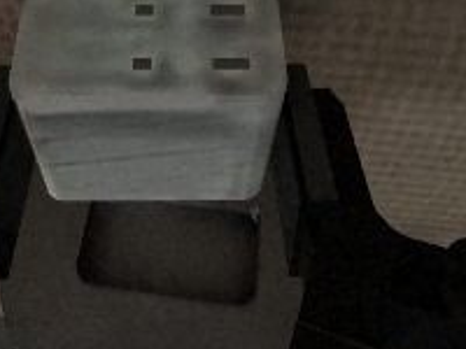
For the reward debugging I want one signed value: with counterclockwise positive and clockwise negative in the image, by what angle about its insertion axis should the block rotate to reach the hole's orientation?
-8°

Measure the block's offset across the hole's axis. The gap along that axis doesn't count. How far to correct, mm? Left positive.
-3.8 mm

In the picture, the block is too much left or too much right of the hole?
Too much left
